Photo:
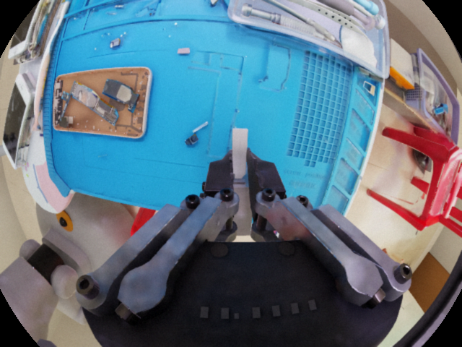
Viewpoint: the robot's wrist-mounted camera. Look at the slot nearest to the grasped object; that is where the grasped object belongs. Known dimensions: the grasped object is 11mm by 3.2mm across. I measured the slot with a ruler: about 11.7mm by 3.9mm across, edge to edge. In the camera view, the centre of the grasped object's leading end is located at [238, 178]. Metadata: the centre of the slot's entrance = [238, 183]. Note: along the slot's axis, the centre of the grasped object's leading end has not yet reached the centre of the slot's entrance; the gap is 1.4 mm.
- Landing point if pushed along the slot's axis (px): [238, 179]

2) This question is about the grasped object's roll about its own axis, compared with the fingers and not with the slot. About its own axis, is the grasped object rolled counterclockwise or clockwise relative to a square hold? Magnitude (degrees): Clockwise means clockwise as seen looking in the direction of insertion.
Unclear from this view: probably between 26° clockwise and 7° counterclockwise. I'd look again from closer, or from another side.
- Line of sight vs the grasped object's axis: 68°

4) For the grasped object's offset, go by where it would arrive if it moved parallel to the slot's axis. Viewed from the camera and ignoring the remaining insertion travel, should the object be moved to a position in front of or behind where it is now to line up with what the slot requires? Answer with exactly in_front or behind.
in_front
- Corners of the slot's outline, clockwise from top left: [230, 182], [245, 182], [246, 184], [230, 184]
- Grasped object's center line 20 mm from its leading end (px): [239, 152]

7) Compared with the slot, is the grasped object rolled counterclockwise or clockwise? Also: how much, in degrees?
Can't tell exactly from this view: somewhere between 11° clockwise and 22° counterclockwise. I'd look again from closer, or from another side.
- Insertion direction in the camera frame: [-0.03, 0.94, 0.35]
